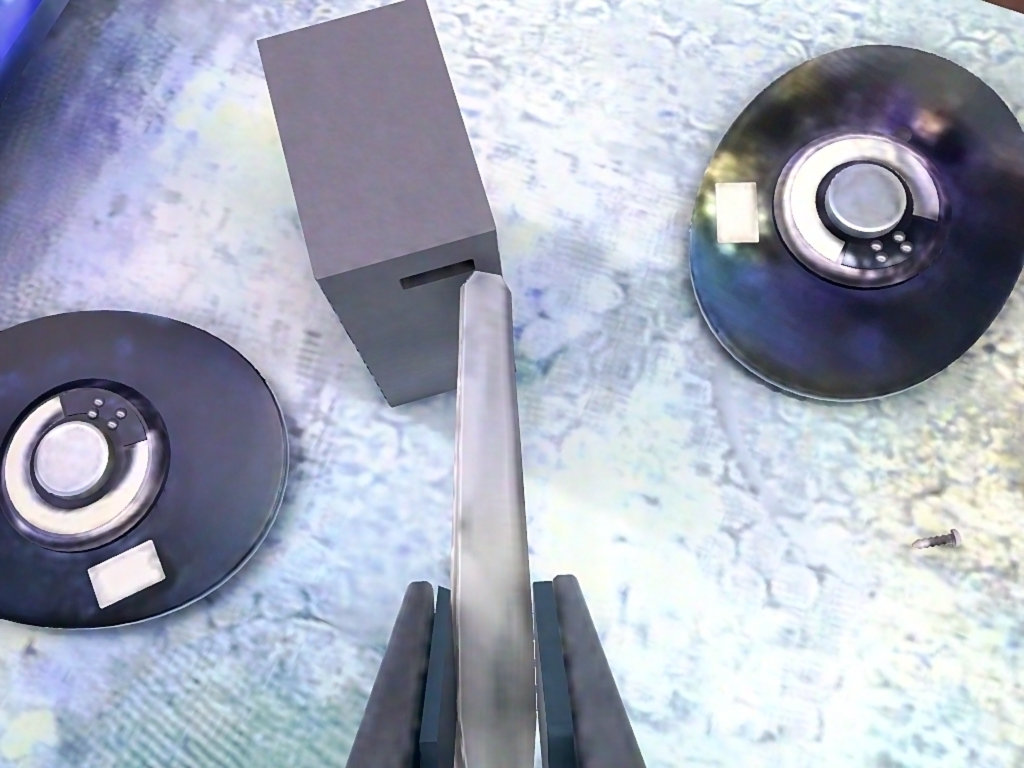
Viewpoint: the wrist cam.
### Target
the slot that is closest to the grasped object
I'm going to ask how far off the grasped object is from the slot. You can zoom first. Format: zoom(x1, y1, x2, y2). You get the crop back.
zoom(220, 140, 620, 540)
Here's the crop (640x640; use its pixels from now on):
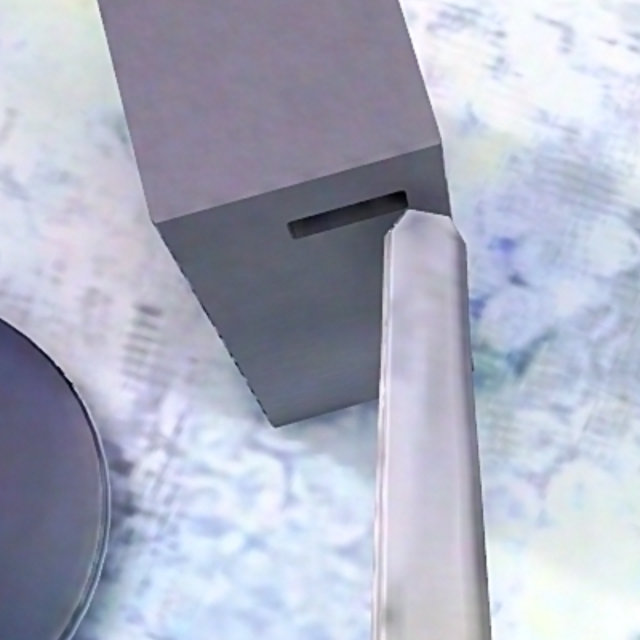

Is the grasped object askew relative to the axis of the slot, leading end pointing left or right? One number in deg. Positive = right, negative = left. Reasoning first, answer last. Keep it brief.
Leading end at [425, 216]
30 mm back along its center line: [429, 471]
If it were straight, that would be at [498, 462]
The difference has a component of 69.2 px left
At about 9.28 px/mm, that's 69.2 / 9.28 = 7.5 mm
Its tail end leans asin(7.5 / 30) = 14° that way, so its leading end points right
=> 14

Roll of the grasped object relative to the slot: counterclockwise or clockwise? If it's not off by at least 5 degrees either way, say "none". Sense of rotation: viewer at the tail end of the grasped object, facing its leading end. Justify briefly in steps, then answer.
Across its leading end, its midline runs from [395, 211] to [454, 222]
Matched to the slot, that would run from [392, 218] to [458, 215]
So it's rolled about 29° clockwise
=> Clockwise

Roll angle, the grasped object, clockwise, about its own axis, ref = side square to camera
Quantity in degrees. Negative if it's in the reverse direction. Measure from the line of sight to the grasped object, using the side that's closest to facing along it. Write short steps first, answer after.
Across its leading end, its midline runs from [395, 211] to [454, 222]
Square to the camera, that would run from [392, 217] to [458, 216]
So it's rolled about 25° clockwise
=> 25

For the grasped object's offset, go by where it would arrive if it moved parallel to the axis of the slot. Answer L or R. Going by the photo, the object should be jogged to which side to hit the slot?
L

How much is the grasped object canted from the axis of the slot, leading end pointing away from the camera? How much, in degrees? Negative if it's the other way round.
1

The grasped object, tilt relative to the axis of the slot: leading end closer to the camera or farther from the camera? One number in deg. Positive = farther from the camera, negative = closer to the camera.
1

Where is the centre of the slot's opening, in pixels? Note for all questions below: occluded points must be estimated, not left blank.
[348, 215]

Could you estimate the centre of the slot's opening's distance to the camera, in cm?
18.7 cm

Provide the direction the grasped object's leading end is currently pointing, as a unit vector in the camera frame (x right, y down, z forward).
[-0.02, -0.95, 0.32]

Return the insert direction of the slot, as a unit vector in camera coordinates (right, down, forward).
[-0.27, -0.91, 0.30]

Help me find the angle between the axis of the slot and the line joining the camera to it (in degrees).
66

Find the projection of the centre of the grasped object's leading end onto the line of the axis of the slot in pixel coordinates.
[354, 235]

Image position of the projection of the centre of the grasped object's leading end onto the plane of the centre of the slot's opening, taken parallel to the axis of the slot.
[419, 196]

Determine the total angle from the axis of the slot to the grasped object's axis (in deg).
14
